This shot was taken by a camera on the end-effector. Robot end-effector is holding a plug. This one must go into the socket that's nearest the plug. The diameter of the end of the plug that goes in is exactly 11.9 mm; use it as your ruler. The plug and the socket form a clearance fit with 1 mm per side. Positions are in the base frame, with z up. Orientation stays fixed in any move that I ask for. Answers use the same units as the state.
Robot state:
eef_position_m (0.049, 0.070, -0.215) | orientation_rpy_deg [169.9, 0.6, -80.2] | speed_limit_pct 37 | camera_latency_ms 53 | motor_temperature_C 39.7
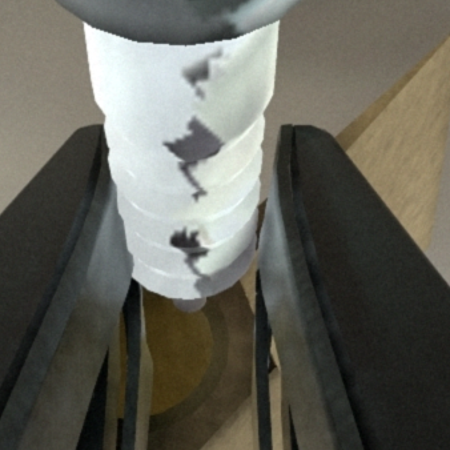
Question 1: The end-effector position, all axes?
(0.049, 0.070, -0.215)
